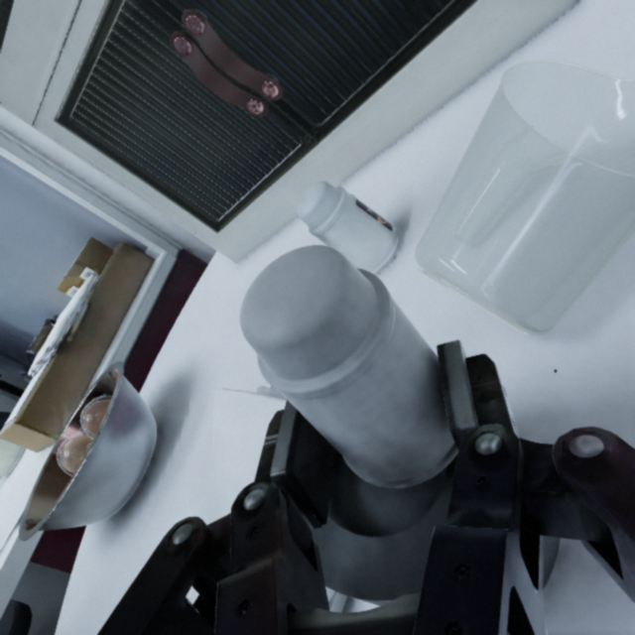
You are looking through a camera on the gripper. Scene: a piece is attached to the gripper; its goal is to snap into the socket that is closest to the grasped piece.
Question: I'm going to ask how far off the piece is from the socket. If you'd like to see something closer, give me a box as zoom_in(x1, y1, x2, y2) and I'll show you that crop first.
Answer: zoom_in(245, 210, 635, 600)
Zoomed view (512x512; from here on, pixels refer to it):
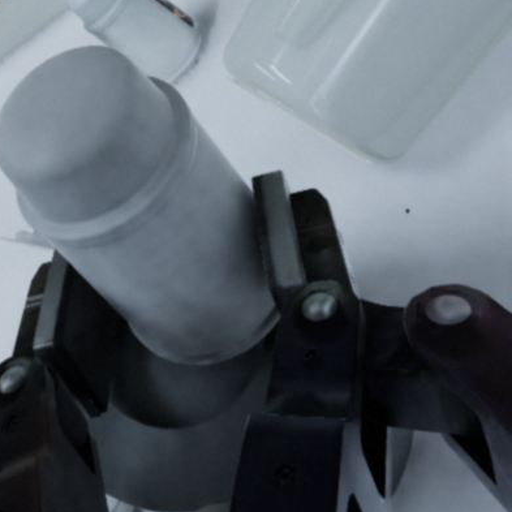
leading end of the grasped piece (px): [207, 277]
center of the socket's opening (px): [172, 328]
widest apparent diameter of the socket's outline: 190 px
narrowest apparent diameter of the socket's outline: 171 px
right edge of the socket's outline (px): [264, 313]
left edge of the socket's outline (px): [88, 342]
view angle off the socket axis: 28°
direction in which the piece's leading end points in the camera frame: [0.50, 0.58, 0.65]
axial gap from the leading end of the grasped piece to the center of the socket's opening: 2 mm
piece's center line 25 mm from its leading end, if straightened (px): [169, 234]
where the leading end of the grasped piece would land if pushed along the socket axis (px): [210, 280]
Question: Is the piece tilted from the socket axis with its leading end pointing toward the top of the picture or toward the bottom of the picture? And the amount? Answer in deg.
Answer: down, 5°
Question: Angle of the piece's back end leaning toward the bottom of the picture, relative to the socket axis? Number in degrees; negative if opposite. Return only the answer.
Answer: -5
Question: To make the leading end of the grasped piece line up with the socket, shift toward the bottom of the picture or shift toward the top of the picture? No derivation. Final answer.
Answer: down
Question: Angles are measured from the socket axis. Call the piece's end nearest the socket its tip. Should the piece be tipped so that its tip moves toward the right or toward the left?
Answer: Its tip should move toward the left.
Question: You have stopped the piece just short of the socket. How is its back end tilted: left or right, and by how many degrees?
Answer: Left, 3°
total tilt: 6°
